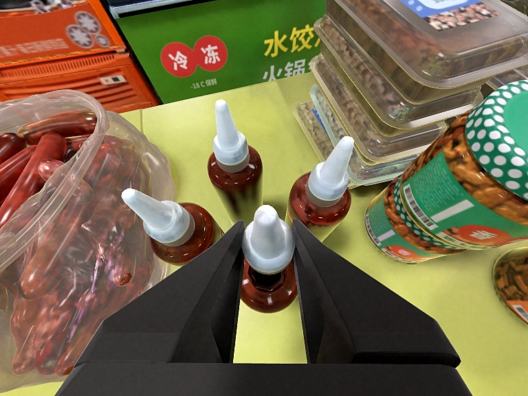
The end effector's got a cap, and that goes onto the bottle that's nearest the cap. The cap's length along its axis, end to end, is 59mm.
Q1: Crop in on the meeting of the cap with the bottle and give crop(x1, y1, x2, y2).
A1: crop(200, 190, 330, 320)
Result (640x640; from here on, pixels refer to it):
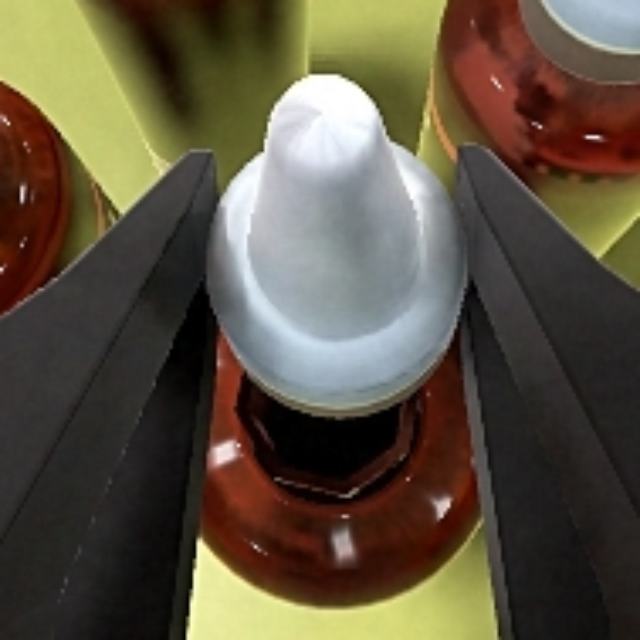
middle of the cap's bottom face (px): (339,294)
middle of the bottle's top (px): (328,391)
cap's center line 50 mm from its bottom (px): (330,158)
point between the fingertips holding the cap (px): (336,191)
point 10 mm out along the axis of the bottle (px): (326,381)
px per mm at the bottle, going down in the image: 8.9

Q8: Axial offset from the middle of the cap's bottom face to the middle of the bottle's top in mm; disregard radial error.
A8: Hard to tell from nearly end-on: about 1 to 15 mm. A side view would help.
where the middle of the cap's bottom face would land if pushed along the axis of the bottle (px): (339,302)

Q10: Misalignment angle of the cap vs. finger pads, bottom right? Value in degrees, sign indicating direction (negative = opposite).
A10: 0

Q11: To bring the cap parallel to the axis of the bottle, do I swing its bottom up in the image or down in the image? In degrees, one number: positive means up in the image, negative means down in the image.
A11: 0

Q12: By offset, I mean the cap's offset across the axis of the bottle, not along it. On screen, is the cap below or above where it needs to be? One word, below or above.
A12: above

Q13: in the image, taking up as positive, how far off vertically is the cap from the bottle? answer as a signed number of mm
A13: +10 mm
